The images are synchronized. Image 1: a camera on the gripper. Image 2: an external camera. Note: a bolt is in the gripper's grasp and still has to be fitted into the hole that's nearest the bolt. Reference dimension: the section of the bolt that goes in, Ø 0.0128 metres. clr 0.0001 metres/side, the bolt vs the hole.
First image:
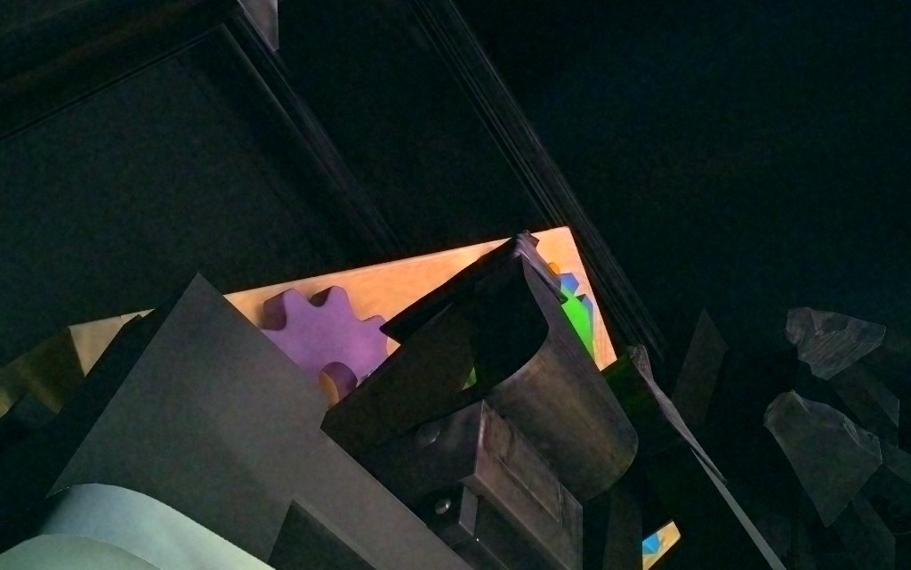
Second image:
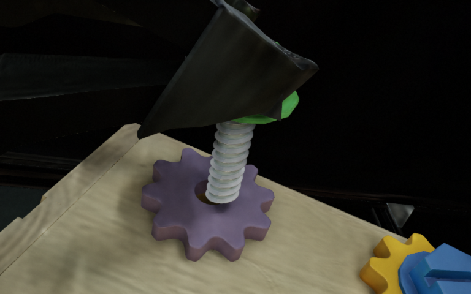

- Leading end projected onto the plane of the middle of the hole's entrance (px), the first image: [359, 400]

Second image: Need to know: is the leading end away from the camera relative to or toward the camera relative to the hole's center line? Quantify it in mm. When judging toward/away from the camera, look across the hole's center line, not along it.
Toward, 5.4 mm
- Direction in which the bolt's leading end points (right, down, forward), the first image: [-0.69, 0.29, 0.66]

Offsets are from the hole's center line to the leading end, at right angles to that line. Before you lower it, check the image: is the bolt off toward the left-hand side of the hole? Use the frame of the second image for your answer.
No

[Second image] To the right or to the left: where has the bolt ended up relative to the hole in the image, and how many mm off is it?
To the right, 3.7 mm
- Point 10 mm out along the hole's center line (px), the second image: [215, 174]
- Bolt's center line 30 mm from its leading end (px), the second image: [231, 134]
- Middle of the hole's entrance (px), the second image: [211, 191]
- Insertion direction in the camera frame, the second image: [-0.22, 0.74, 0.63]
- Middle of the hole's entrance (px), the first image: [339, 388]
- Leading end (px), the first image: [371, 396]
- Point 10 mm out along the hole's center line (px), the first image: [366, 378]
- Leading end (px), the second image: [219, 196]
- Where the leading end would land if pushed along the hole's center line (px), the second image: [217, 204]

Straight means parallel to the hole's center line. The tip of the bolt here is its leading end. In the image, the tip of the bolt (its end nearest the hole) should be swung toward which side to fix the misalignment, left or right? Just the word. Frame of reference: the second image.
left

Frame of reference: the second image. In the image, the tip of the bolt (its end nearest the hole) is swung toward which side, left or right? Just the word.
right

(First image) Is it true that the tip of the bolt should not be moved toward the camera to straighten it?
No

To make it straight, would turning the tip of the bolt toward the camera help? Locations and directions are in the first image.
Yes

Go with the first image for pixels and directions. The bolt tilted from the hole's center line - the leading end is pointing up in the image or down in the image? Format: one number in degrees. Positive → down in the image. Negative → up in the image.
0
